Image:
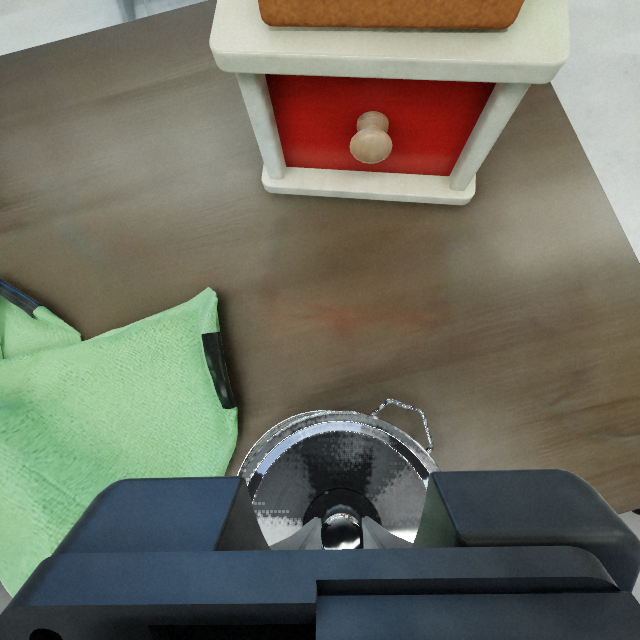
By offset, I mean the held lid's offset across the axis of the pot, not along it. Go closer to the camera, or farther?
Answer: Farther.
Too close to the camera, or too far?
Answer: Too close.
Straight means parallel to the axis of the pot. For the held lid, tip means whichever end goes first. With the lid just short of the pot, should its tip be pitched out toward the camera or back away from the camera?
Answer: Out toward the camera
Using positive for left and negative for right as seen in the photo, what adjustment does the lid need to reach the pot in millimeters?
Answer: +8.3 mm
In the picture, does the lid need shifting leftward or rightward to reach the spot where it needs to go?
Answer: It needs shifting leftward.
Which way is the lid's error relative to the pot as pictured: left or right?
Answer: Right
